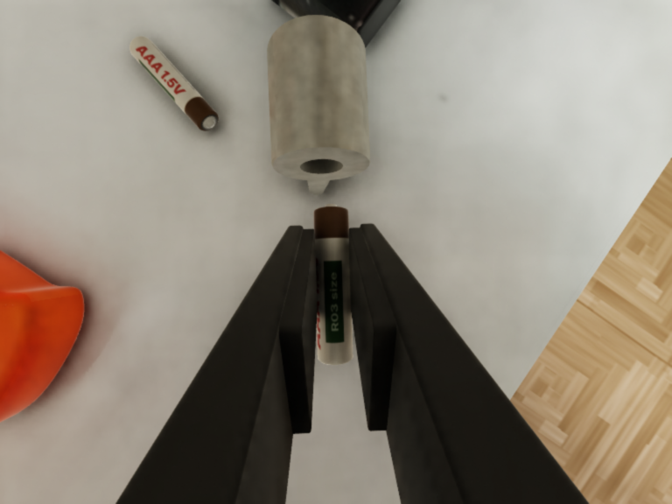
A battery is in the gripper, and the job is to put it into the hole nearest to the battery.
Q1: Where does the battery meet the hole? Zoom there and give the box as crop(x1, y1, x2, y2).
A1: crop(210, 110, 480, 380)
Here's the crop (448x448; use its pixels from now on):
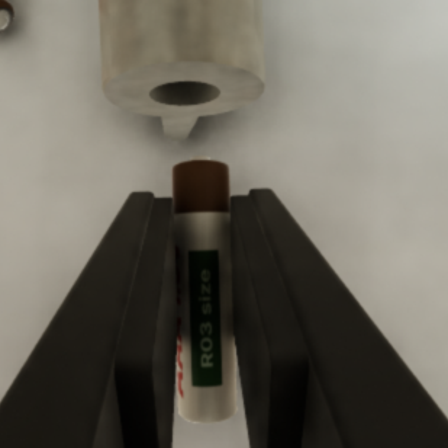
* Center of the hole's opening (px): [185, 94]
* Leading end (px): [200, 157]
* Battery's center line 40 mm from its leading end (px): [207, 387]
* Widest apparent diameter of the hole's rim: 71 px
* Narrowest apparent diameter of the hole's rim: 24 px
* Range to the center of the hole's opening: 8.4 cm
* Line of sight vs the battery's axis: 78 degrees
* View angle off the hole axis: 71 degrees
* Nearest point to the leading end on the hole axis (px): [187, 162]
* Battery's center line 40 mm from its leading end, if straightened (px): [210, 386]
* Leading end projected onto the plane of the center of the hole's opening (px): [197, 85]
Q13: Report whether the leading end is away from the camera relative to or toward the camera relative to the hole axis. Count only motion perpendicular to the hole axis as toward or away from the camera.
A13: Toward
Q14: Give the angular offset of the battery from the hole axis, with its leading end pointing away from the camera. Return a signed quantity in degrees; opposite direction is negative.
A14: 1
